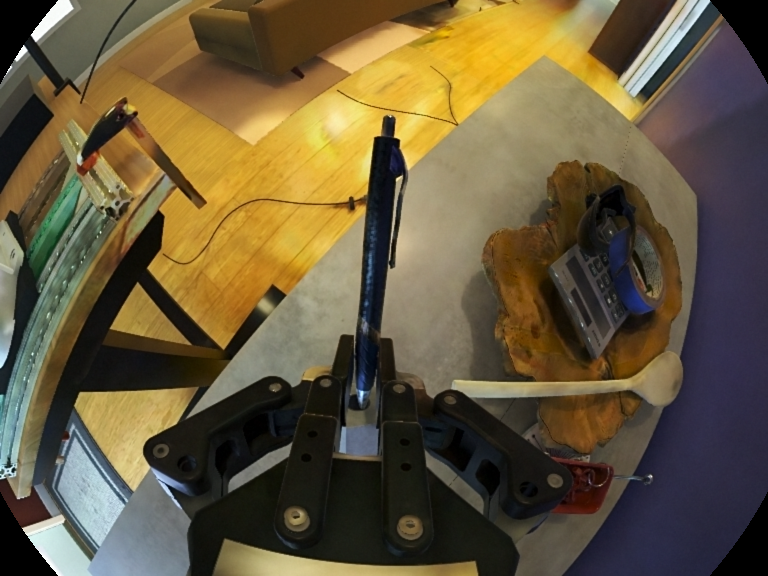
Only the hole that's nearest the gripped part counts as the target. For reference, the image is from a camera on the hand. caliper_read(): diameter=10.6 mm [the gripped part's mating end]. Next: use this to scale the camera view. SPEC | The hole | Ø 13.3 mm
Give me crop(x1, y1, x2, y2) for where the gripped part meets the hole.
crop(300, 340, 410, 450)
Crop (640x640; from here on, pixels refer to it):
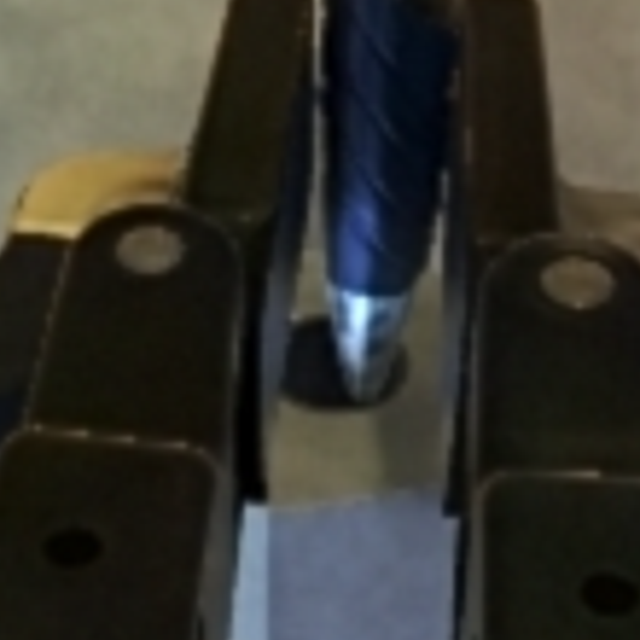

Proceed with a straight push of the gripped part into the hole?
No. Move the gripped part 3 mm to the left and 6 mm further from the camera. Then push it straight in.

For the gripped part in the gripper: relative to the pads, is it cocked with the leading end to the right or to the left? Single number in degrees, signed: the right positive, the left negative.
-1
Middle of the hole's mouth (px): (332, 362)
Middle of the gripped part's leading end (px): (364, 391)
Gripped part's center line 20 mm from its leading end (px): (377, 226)
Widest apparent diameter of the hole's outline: 136 px
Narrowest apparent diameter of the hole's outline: 88 px
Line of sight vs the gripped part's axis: 48 deg
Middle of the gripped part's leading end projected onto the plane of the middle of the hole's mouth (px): (363, 403)
